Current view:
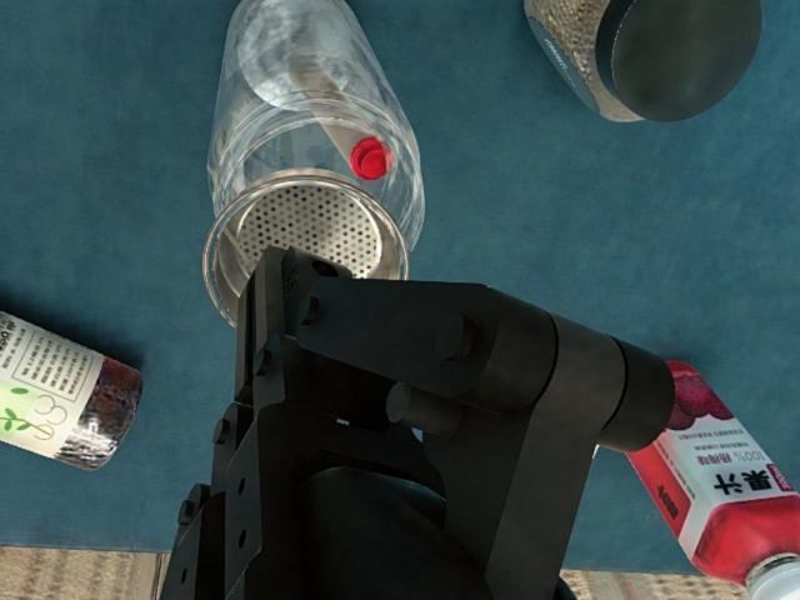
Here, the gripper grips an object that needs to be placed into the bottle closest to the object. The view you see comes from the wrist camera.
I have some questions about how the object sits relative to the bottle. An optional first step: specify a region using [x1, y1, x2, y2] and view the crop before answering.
[110, 0, 530, 420]
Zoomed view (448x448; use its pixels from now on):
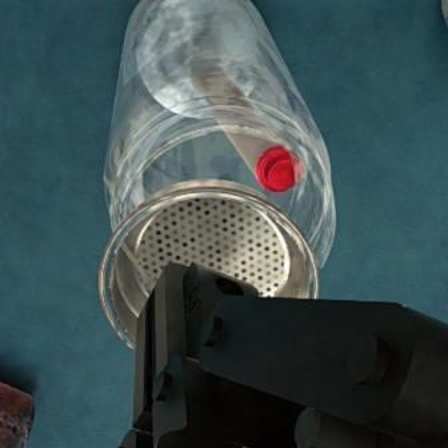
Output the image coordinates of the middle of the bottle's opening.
(227, 230)
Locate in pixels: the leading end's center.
(211, 263)
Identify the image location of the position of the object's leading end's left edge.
(122, 272)
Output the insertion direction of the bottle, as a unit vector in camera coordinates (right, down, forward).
[-0.16, -0.55, 0.82]
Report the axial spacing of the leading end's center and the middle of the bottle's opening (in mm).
15.8
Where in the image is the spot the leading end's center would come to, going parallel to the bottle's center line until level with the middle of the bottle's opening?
(207, 234)
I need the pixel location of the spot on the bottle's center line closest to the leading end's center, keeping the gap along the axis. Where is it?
(231, 259)
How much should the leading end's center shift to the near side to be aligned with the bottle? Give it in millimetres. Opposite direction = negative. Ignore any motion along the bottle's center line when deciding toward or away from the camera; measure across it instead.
0.5
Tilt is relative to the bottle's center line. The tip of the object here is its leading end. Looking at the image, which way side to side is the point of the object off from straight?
Right
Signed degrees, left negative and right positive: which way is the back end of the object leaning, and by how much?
-3.5°
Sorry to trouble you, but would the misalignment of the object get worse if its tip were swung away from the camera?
Yes
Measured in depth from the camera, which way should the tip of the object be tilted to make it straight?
Toward the camera
